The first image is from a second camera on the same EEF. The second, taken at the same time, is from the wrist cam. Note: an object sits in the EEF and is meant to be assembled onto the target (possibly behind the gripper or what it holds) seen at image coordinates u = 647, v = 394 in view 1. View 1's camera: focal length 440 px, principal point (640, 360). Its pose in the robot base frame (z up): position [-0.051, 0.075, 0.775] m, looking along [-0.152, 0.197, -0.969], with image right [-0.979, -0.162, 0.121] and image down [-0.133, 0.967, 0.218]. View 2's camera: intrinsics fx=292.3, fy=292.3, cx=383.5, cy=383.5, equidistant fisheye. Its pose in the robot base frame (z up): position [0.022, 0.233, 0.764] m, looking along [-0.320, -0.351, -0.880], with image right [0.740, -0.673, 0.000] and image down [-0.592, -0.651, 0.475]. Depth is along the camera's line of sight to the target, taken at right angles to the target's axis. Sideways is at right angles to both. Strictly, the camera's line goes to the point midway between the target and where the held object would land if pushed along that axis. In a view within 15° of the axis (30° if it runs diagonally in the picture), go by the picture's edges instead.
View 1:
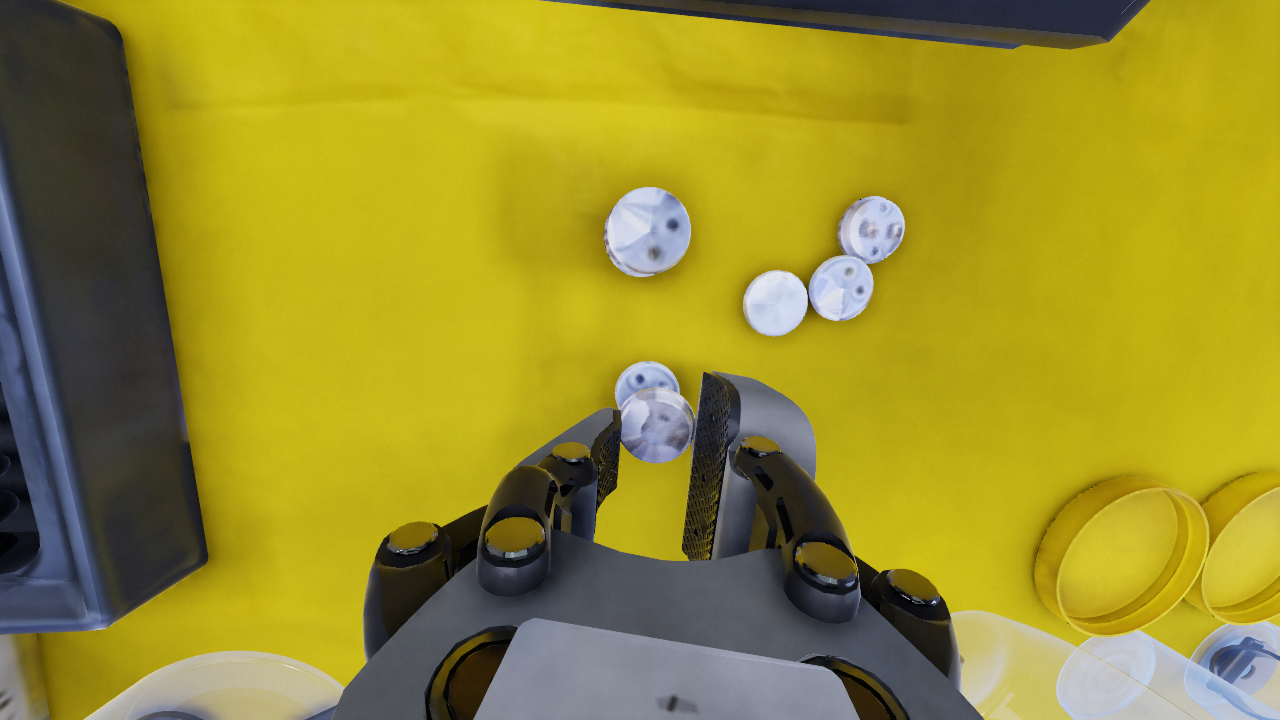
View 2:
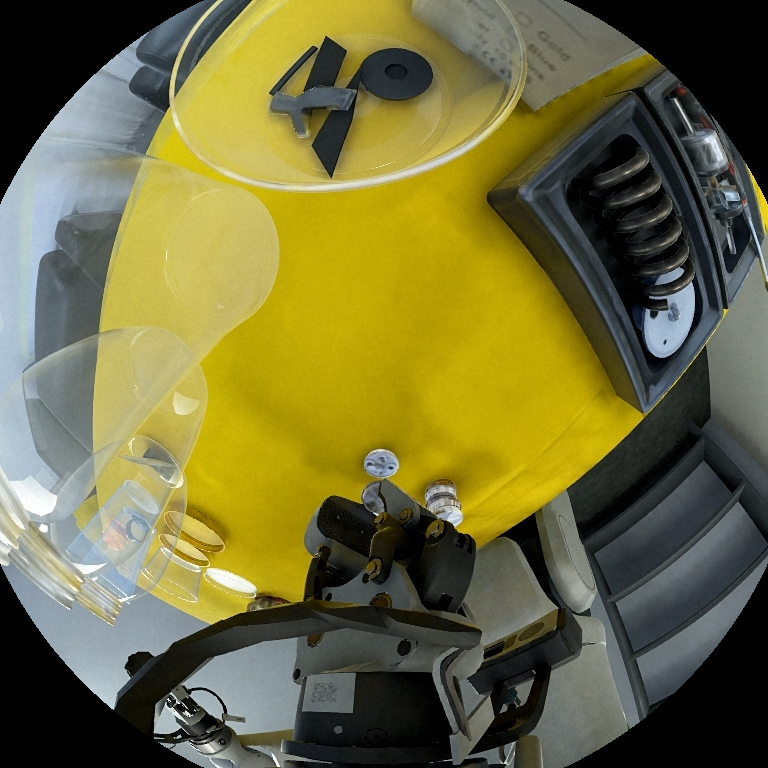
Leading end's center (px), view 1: (656, 422)
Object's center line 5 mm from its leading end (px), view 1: (656, 429)
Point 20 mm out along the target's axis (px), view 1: (655, 411)
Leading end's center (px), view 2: (381, 495)
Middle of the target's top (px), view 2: (381, 466)
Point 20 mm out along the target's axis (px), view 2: (381, 486)
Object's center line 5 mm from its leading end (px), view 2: (381, 499)
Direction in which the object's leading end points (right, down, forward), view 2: [-0.02, -0.31, 0.95]
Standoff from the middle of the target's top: 29.0 mm
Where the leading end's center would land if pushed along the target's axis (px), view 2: (381, 464)
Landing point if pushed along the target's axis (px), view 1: (644, 396)
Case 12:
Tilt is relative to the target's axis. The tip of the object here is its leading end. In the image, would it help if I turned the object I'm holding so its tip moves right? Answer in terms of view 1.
No
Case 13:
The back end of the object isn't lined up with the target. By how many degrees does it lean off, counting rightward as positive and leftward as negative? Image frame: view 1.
-10°
